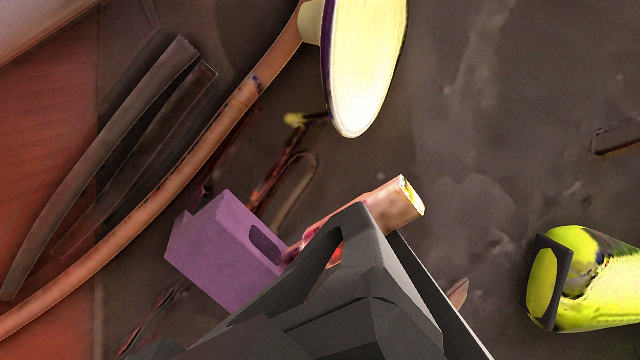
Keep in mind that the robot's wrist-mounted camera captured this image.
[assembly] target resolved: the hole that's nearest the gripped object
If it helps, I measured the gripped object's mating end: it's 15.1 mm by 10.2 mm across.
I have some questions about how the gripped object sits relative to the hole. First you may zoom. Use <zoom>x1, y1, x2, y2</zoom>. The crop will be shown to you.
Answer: <zoom>220, 170, 400, 350</zoom>
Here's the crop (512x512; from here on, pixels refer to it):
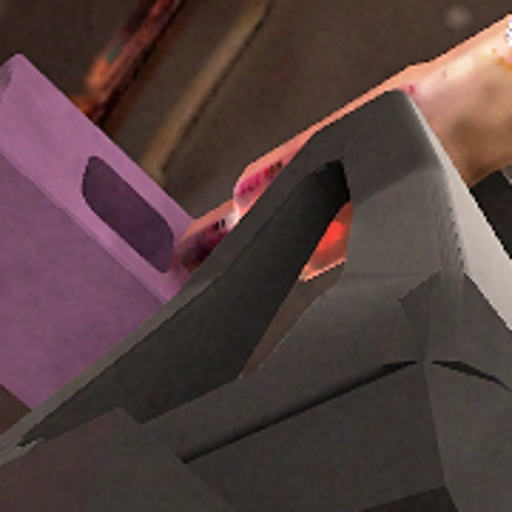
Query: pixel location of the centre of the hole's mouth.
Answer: x=129, y=214
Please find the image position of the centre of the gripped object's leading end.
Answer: x=207, y=262
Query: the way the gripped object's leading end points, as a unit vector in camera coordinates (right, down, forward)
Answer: [-0.74, 0.50, 0.45]
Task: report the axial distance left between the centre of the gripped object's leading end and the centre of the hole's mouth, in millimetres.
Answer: 3 mm
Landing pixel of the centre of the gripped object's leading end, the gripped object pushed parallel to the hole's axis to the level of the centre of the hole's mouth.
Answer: x=193, y=272
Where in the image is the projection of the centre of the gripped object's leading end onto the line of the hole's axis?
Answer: x=143, y=203
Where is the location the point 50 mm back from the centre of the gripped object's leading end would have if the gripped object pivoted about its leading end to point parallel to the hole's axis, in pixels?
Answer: x=483, y=61
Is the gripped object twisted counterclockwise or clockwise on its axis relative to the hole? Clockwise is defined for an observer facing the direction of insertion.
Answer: clockwise
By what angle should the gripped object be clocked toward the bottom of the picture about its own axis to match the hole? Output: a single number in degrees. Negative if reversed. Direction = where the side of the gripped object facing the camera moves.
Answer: 12
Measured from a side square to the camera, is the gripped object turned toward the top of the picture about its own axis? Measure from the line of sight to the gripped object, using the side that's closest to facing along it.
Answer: no
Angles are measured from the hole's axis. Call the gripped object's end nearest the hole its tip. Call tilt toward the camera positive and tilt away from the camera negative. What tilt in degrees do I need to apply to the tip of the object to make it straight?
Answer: +11°
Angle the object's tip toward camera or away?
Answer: toward
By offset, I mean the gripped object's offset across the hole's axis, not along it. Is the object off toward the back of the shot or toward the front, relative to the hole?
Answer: Toward the back
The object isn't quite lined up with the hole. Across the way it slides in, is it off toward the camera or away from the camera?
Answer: away
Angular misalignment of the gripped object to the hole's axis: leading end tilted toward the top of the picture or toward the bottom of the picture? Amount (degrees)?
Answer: up, 4°
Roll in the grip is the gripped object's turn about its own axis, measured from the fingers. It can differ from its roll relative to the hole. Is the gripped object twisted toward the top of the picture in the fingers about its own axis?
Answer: yes
